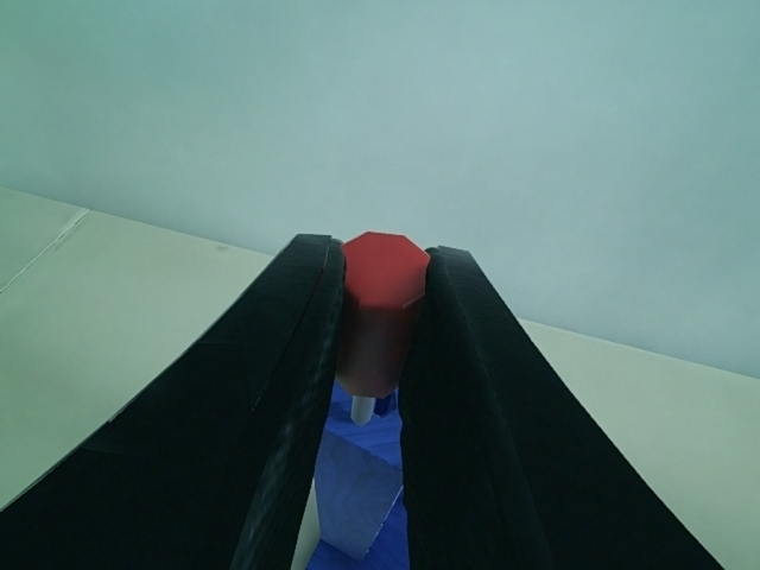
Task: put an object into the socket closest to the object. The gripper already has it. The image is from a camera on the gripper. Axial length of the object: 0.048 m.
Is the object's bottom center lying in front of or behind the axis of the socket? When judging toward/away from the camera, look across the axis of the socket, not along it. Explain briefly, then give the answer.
Bottom at [360, 420], socket at [380, 400]
Gap along the axis ≈ 1.1 mm
Pushed straight in, it lands at [359, 422]
Its miss has a component of 25.4 px toward the viewer
Scale that way ≈ 4.49 px/mm
Offset = 25.4 / 4.49 = 5.7 mm
Final answer: in front

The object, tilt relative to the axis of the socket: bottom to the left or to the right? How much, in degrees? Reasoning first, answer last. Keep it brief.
Bottom at [360, 420]
30 mm back along its center line: [372, 343]
If it were straight, that would be at [370, 347]
The difference has a component of 0.3 px to the right
At about 6.49 px/mm, that's 0.3 / 6.49 = 0.0 mm
Its top leans asin(0.0 / 30) = 0° that way
Final answer: 0°

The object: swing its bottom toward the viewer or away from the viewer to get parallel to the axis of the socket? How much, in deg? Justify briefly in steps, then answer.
Bottom at [360, 420]
30 mm back along its center line: [372, 343]
If it were straight, that would be at [370, 347]
The difference has a component of 4.4 px away from the viewer
At about 5.64 px/mm, that's 4.4 / 5.64 = 0.8 mm
Its top leans asin(0.8 / 30) = 2° that way, so its bottom points toward the viewer
Final answer: 2° away

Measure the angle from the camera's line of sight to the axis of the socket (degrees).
24

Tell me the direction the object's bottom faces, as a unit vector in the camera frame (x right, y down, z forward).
[-0.10, 0.64, 0.76]

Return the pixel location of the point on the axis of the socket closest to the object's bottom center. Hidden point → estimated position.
[380, 398]
